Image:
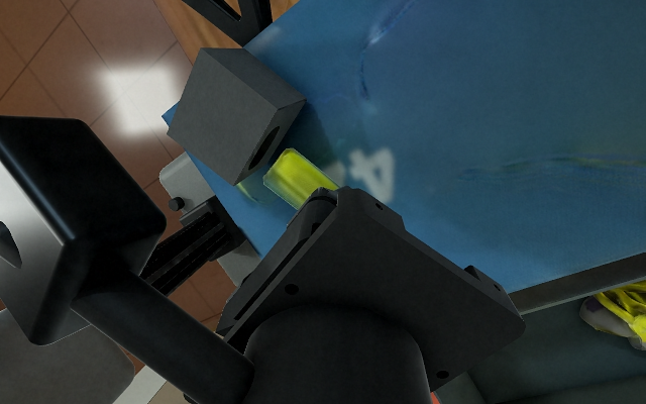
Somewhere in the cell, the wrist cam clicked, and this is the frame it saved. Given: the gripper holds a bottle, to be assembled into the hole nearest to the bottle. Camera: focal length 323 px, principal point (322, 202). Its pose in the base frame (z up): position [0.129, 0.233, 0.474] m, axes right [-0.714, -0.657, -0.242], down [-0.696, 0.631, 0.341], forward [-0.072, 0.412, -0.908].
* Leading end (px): (274, 163)
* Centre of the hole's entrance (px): (263, 148)
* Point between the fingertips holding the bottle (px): (338, 209)
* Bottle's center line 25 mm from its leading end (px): (308, 190)
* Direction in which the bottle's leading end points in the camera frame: [-0.77, -0.60, -0.21]
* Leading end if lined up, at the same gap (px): (276, 158)
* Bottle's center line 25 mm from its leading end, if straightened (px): (309, 191)
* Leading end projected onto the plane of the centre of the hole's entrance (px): (261, 153)

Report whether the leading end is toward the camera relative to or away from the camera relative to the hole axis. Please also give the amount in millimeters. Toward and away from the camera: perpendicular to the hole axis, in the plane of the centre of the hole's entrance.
Unclear from this view: somewhere between 1.0 mm toward and 10.0 mm away. A closer look or another angle would help.

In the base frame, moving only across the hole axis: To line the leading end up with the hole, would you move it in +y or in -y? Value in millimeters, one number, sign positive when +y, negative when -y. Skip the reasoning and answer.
-3.2

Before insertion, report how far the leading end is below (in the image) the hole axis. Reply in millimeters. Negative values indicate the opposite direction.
2.9

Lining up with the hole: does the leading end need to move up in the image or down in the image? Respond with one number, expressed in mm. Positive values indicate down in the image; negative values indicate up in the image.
-2.9

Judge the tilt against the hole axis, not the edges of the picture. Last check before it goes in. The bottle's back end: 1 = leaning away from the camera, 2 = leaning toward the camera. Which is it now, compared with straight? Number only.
1

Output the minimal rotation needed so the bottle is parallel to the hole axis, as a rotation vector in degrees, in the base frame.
[-1, 10, 4]

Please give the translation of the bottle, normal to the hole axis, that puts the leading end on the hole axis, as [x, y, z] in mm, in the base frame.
[0.4, -3.2, 0.3]
